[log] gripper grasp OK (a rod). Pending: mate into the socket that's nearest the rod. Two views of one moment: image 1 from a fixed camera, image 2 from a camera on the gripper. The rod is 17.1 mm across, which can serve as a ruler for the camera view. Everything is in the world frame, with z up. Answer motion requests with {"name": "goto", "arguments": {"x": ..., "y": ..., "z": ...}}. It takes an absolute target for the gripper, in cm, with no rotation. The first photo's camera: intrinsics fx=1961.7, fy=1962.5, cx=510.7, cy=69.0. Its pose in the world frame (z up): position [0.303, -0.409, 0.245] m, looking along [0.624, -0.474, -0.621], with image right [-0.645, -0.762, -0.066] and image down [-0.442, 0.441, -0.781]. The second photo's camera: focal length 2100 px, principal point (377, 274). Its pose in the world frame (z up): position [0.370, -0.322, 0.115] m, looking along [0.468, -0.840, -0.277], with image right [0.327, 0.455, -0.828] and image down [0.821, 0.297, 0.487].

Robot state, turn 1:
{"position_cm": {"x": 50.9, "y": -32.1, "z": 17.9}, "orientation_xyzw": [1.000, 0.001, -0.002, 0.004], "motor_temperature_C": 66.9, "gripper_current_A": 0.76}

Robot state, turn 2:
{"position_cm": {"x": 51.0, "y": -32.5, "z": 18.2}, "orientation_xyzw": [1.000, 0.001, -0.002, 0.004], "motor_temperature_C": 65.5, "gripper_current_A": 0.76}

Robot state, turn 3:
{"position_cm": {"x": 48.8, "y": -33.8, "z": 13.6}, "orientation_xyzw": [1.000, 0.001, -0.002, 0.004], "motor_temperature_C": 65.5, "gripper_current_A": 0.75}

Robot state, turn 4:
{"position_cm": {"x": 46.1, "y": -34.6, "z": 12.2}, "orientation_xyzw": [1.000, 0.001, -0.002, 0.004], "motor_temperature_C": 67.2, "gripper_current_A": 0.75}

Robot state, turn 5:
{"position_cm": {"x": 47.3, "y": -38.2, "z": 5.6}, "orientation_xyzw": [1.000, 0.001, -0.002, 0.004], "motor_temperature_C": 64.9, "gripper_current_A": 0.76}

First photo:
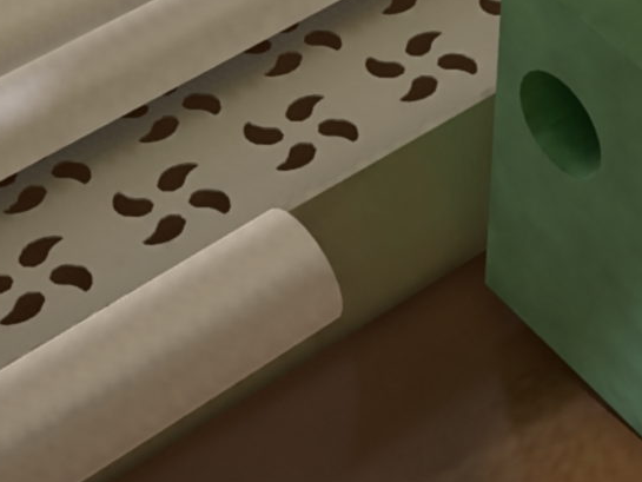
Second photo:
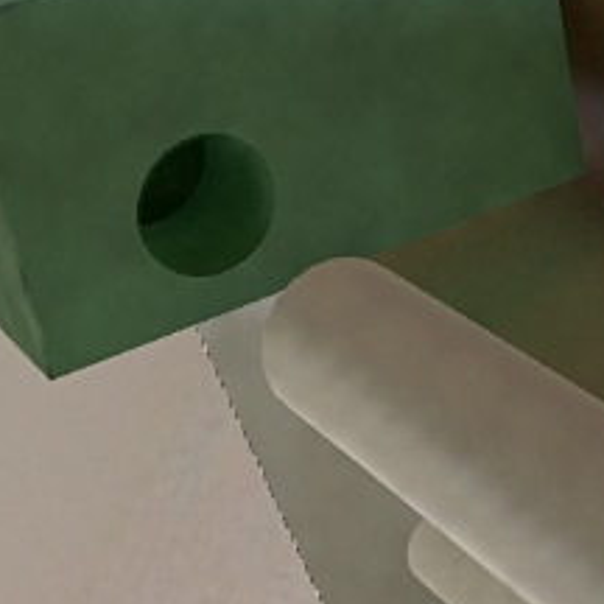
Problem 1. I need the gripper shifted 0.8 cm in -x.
{"name": "goto", "arguments": {"x": 46.5, "y": -38.2, "z": 5.6}}
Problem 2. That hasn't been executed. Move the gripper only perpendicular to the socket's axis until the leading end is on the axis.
{"name": "goto", "arguments": {"x": 47.5, "y": -38.2, "z": 5.1}}
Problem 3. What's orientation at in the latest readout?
[1.000, 0.001, -0.002, 0.004]
